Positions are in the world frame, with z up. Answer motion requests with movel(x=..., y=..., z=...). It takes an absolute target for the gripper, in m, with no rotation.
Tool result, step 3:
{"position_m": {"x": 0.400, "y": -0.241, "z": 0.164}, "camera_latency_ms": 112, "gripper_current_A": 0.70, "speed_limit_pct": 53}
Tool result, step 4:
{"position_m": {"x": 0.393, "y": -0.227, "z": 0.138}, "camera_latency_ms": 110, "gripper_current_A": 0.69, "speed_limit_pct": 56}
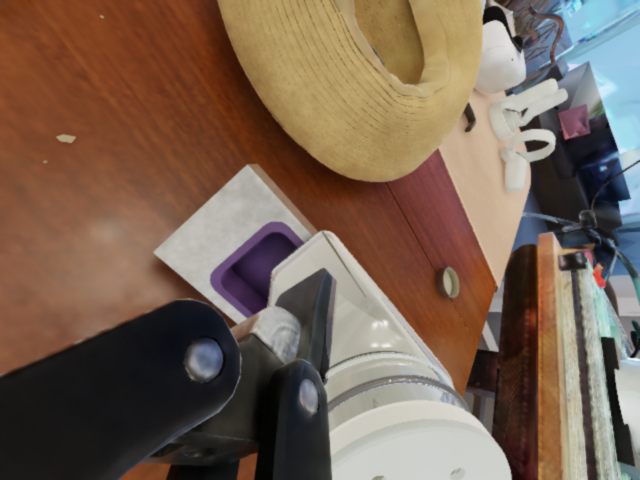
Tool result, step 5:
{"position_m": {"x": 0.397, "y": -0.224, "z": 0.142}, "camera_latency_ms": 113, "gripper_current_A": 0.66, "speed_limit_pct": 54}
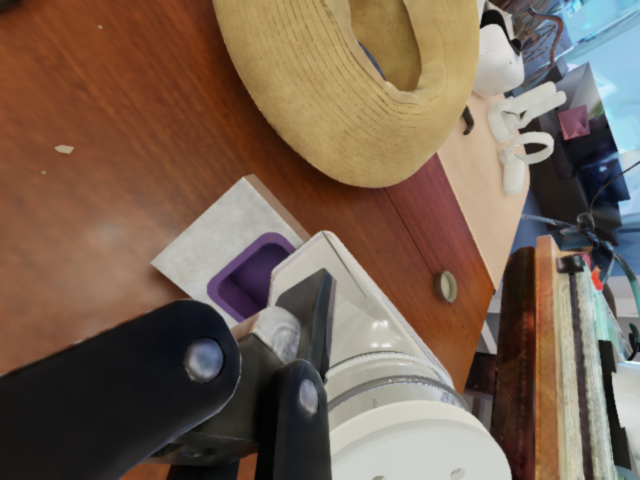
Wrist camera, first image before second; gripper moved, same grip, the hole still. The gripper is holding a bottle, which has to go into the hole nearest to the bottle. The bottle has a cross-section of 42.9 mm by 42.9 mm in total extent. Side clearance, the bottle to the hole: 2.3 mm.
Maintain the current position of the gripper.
movel(x=0.397, y=-0.224, z=0.142)
